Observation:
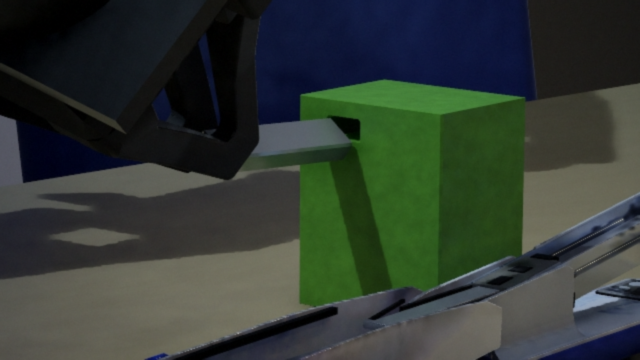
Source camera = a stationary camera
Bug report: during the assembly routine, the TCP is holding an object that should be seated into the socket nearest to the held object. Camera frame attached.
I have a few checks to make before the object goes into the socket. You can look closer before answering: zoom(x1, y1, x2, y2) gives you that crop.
zoom(270, 50, 450, 230)
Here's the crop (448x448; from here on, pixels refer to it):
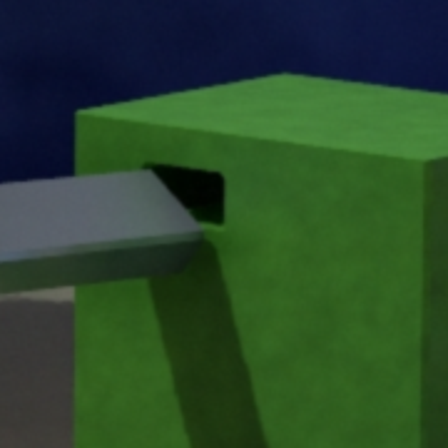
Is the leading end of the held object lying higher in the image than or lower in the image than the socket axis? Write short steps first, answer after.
Leading end at (164, 219), socket at (182, 196)
Gap along the axis ≈ 1.2 mm
Pushed straight in, it lands at (171, 218)
Its miss has a component of 19.2 px toward the bottom of the picture
Scale that way ≈ 8.8 px/mm
Offset = 19.2 / 8.8 = 2.2 mm
Final answer: Lower
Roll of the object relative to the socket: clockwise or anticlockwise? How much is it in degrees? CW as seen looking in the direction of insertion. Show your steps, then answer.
Across its leading end, its midline runs from (134, 185) to (195, 254)
Matched to the socket, that would run from (125, 213) to (204, 225)
So it's rolled about 36° clockwise
Final answer: 36° clockwise
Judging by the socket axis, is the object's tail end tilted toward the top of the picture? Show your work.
Leading end at (164, 219)
20 mm back along its center line: (50, 231)
If it were straight, that would be at (50, 242)
The difference has a component of 10.8 px toward the top of the picture
At about 8.99 px/mm, that's 10.8 / 8.99 = 1.2 mm
Its tail end leans asin(1.2 / 20) = 3° that way, so its leading end points toward the bottom of the picture
Final answer: Yes
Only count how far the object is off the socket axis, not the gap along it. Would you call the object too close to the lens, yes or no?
No
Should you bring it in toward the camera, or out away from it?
In toward the camera
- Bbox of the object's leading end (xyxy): [121, 165, 208, 273]
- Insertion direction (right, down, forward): [0.64, -0.14, 0.76]
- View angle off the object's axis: 40°
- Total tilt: 4°
